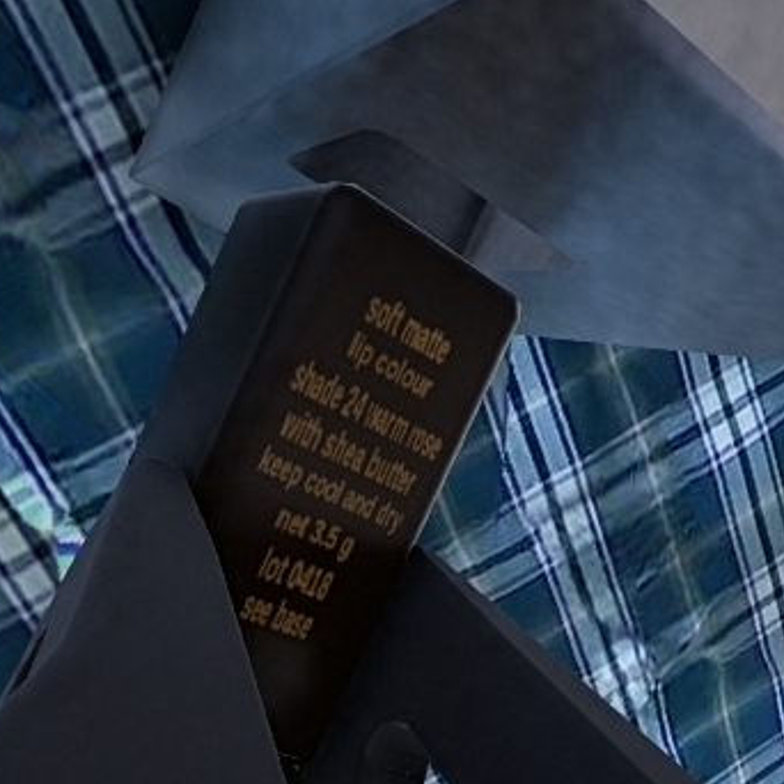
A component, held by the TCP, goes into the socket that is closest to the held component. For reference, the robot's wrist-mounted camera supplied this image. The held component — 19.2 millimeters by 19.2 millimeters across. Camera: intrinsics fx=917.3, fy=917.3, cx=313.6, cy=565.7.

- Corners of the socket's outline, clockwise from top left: (278, 159), (376, 124), (588, 269), (456, 271)

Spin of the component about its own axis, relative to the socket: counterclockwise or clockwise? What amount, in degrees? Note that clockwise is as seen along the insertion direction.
Clockwise, 4.8°
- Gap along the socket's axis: 3.6 mm

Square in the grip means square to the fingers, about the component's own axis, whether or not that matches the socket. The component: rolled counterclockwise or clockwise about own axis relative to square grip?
Clockwise
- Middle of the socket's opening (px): (424, 211)
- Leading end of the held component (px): (383, 241)

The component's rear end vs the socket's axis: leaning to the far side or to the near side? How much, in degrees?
Near side, 1.4°
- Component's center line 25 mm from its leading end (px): (256, 522)

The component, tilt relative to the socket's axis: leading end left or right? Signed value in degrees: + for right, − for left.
-0.6

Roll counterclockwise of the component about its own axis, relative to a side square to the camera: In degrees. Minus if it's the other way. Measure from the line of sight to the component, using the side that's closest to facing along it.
-26.7
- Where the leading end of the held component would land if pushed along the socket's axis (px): (402, 199)
